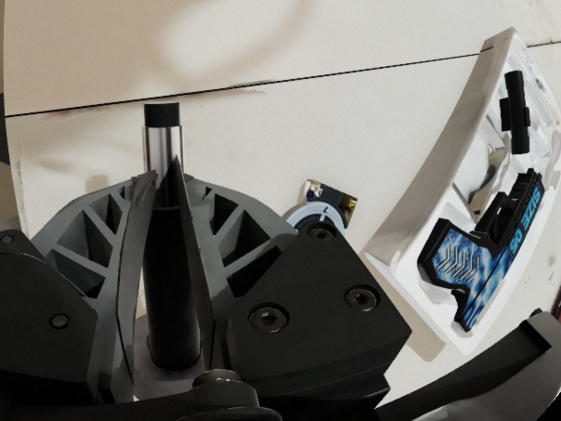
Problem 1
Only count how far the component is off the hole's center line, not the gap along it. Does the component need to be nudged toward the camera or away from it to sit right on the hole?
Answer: Away from it
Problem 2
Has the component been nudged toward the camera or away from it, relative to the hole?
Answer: Toward it
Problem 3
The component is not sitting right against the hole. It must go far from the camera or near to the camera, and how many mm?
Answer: Far from the camera, by 10.9 mm.
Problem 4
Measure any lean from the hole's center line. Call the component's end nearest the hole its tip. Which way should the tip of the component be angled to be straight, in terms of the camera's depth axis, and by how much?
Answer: Away from the camera, 2°
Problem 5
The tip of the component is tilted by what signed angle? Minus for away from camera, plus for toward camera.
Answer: +2°
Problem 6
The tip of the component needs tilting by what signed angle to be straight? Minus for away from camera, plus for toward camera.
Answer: -2°
